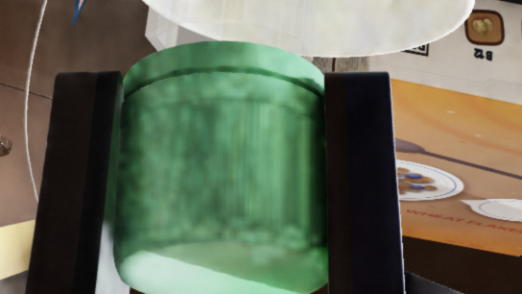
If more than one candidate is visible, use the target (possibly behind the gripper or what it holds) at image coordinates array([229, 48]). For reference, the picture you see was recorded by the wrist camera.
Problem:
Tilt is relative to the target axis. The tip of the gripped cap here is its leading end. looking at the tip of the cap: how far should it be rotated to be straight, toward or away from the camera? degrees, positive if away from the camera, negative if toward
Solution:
-9.4°
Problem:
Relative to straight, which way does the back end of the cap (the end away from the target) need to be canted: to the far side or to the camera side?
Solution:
Far side
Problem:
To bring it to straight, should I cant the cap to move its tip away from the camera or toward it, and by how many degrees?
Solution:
Tip toward the camera, 9.4°
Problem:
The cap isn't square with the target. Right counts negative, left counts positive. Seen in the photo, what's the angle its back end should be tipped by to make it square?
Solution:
5.3°
